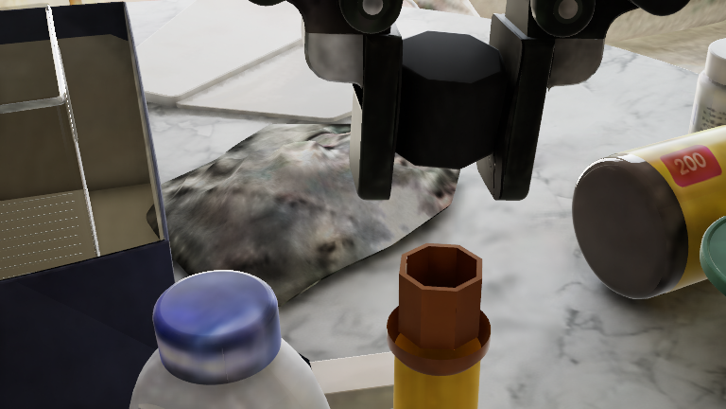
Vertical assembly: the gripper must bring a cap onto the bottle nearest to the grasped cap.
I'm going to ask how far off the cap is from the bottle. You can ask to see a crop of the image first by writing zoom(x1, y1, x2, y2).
zoom(270, 0, 650, 380)
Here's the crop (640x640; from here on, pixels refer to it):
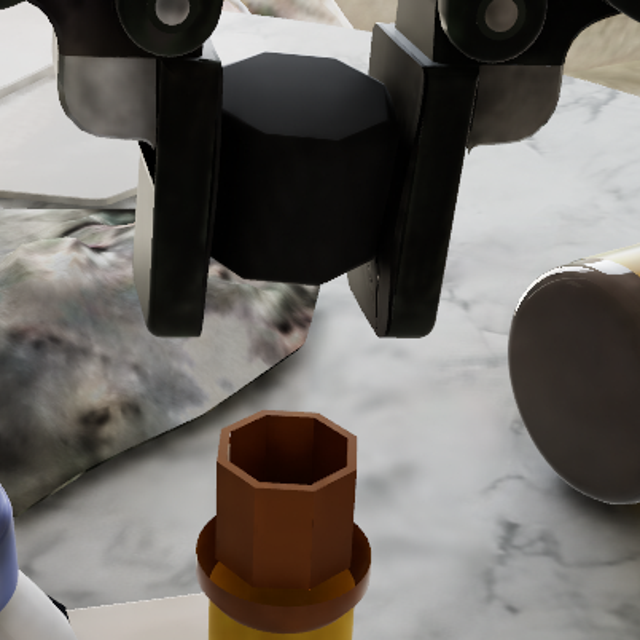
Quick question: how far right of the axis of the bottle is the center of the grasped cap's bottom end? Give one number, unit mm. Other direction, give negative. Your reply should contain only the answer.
-2.1
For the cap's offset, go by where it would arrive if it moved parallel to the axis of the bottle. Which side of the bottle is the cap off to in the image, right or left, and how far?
Left, 2.1 mm
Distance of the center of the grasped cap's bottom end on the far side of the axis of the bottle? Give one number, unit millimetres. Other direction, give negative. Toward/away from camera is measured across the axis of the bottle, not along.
-2.0
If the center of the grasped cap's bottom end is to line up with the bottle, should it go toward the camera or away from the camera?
Away
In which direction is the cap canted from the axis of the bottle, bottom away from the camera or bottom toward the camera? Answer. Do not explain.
Away
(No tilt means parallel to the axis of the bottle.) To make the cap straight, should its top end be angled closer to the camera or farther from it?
It should be angled farther from the camera.
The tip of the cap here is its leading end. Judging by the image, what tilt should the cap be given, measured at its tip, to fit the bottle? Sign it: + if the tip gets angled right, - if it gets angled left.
5°
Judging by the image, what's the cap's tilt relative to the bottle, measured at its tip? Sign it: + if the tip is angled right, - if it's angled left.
-5°
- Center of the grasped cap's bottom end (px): (280, 235)
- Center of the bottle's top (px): (287, 448)
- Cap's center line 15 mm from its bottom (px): (294, 138)
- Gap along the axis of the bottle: 36.2 mm
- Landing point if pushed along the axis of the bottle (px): (273, 455)
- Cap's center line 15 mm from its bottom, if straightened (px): (284, 132)
